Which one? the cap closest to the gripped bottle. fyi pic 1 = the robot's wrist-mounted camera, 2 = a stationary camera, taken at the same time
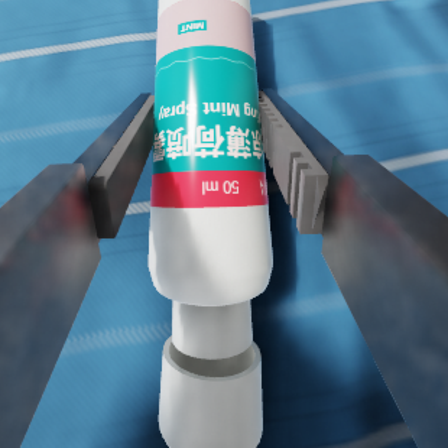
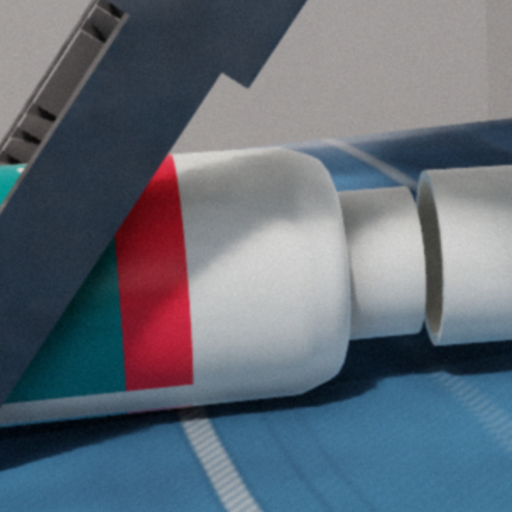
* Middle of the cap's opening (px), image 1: (211, 348)
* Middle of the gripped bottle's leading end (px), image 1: (212, 335)
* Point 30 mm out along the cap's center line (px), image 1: (214, 220)
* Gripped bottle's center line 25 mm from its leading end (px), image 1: (209, 229)
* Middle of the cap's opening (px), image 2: (429, 257)
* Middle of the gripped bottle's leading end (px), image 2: (410, 259)
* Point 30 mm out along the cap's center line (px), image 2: (212, 272)
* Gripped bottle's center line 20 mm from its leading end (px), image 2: (267, 272)
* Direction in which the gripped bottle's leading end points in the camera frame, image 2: [0.97, -0.07, 0.24]
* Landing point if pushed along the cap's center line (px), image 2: (429, 258)
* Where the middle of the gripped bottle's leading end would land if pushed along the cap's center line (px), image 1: (212, 348)
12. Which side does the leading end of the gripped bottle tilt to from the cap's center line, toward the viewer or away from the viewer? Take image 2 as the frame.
Away
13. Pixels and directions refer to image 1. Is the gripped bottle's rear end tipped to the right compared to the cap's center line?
No
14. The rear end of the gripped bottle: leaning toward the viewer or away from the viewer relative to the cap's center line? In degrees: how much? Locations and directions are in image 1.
Away, 0.1°
